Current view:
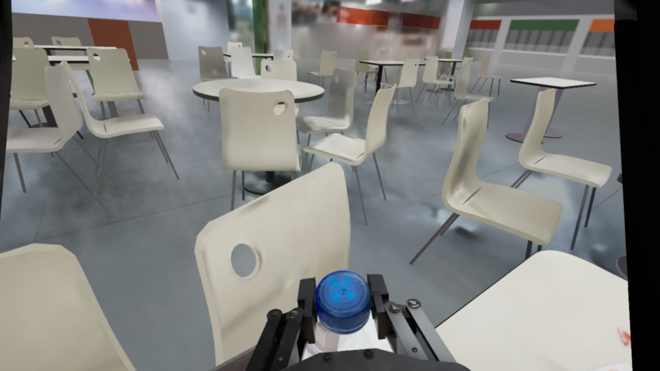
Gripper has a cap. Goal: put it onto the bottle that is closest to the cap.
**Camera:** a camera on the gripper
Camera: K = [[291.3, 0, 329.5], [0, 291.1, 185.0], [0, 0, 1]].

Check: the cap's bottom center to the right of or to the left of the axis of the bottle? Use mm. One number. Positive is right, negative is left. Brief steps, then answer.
Bottom at [343, 309], bottle at [332, 316]
Gap along the axis ≈ 10.6 mm
Pushed straight on, it lands at [342, 321]
Its miss has a component of 9.9 px right
Scale that way ≈ 1.64 px/mm
Offset = 9.9 / 1.64 = 6.0 mm
Final answer: 6.0
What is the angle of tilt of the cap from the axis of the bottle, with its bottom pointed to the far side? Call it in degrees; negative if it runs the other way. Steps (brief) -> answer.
If it were straight, the cap would be seen about 40° from end-on
It's seen about 33° from end-on
Its upper end leans 40 - 33 = 7° to the near side, so its bottom points to the far side
Final answer: 7
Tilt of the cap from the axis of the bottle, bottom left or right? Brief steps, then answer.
Bottom at [343, 309]
10 mm back along its center line: [343, 298]
If it were straight, that would be at [345, 297]
The difference has a component of 1.7 px left
At about 1.75 px/mm, that's 1.7 / 1.75 = 1.0 mm
Its upper end leans asin(1.0 / 10) = 6° that way, so its bottom points right
Final answer: Right
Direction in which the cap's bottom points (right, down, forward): [0.06, 0.83, 0.56]
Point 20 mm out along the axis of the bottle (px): [334, 293]
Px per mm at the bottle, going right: 1.6
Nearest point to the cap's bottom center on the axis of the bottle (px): [333, 304]
